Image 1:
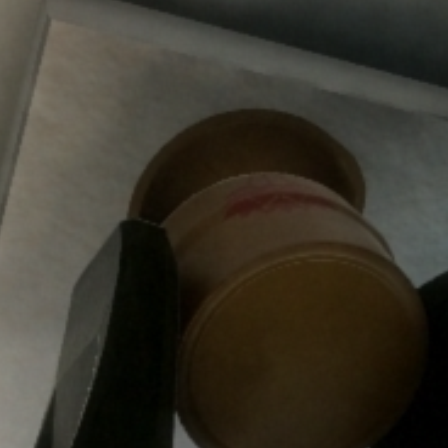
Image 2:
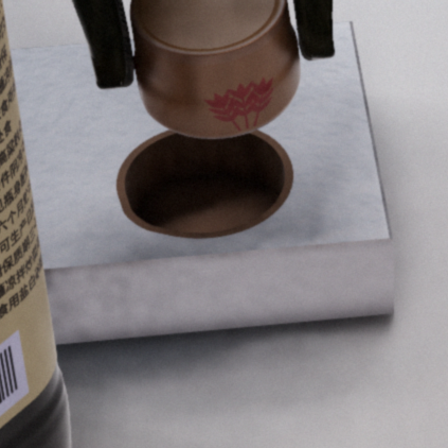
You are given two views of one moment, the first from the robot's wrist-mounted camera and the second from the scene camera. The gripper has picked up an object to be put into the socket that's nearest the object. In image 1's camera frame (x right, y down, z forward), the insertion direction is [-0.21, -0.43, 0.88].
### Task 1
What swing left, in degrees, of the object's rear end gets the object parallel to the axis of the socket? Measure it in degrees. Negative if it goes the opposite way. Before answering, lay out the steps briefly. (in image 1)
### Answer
Leading end at (254, 285)
20 mm back along its center line: (300, 357)
If it were straight, that would be at (286, 366)
The difference has a component of 16.2 px right
At about 8.47 px/mm, that's 16.2 / 8.47 = 1.9 mm
Its rear end leans asin(1.9 / 20) = 5° that way, so its leading end points left
Answer: 5

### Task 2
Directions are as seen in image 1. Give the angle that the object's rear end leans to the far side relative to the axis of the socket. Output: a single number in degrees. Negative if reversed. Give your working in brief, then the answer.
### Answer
Leading end at (254, 285)
20 mm back along its center line: (300, 357)
If it were straight, that would be at (286, 366)
The difference has a component of 3.4 px to the near side
At about 6.88 px/mm, that's 3.4 / 6.88 = 0.5 mm
Its rear end leans asin(0.5 / 20) = 1° that way, so its leading end points to the far side
Answer: -1

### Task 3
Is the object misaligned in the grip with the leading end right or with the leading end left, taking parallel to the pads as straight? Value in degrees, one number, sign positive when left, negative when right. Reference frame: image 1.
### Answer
0

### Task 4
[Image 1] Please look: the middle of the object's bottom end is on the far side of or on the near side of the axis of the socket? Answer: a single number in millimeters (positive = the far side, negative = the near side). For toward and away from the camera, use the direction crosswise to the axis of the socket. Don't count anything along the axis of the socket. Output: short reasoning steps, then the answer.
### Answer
Image 1: leading end at (254, 285), socket at (248, 221)
Image 2: leading end at (220, 84), socket at (203, 179)
Let g be the gap along the axis, d the offset away from image 1's camera, and s the offset to the right in image 1
s ≈ -2.7 mm
In image 1 it looks 8.3 mm out along the axis: 0.47 g + 0.88 d + 0.02 s = 8.3
In image 2 it looks 19.1 mm out along the axis: 0.76 g + 0.51 d - 0.4 s = 19.1
Solving: g = 27.0 mm, d = -4.9 mm
Answer: -4.9

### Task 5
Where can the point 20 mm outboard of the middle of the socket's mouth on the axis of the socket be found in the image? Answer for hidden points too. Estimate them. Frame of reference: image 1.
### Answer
(274, 281)

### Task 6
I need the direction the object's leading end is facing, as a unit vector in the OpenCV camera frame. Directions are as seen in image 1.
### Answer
[-0.29, -0.37, 0.88]

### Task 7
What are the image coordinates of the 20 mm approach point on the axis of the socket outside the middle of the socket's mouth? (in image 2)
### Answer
(197, 106)

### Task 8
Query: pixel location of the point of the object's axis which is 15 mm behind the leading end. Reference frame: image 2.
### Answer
(211, 30)

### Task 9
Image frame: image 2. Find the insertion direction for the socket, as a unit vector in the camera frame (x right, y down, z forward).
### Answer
[0.01, 0.72, 0.69]

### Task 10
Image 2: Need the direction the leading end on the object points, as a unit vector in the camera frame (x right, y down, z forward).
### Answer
[0.06, 0.66, 0.75]

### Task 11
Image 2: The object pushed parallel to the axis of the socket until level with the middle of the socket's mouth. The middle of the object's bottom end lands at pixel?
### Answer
(227, 183)

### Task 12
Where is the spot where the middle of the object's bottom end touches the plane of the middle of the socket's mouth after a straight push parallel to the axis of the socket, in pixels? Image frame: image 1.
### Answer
(223, 203)
